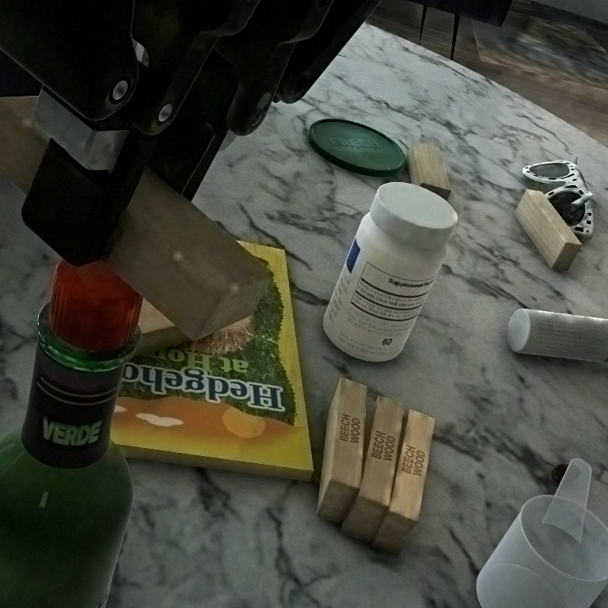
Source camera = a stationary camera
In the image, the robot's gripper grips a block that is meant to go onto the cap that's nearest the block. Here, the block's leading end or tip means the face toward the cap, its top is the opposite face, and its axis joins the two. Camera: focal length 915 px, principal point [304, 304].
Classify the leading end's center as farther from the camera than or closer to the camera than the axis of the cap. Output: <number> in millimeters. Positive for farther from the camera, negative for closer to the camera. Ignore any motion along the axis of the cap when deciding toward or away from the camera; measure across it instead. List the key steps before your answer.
Leading end at [111, 235], cap at [101, 273]
Gap along the axis ≈ 11.9 mm
Pushed straight on, it lands at [103, 273]
Its miss has a component of 0.5 px closer to the camera
Scale that way ≈ 2.29 px/mm
Offset = 0.5 / 2.29 = 0.2 mm
Final answer: -0.2
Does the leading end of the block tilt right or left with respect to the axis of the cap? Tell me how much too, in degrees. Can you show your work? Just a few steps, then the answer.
Leading end at [111, 235]
10 mm back along its center line: [127, 203]
If it were straight, that would be at [118, 202]
The difference has a component of 9.2 px right
At about 4.22 px/mm, that's 9.2 / 4.22 = 2.2 mm
Its top leans asin(2.2 / 10) = 13° that way, so its leading end points left
Final answer: Left, 13°
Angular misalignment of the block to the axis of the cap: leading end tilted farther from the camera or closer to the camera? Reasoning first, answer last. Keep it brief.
If it were straight, the block would be seen about 57° from end-on
It's seen about 60° from end-on
Its top leans 60 - 57 = 3° farther from the camera, so its leading end points closer to the camera
Final answer: Closer
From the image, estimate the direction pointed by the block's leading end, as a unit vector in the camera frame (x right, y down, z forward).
[-0.49, 0.74, 0.46]
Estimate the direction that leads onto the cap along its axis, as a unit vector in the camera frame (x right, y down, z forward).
[-0.29, 0.78, 0.56]
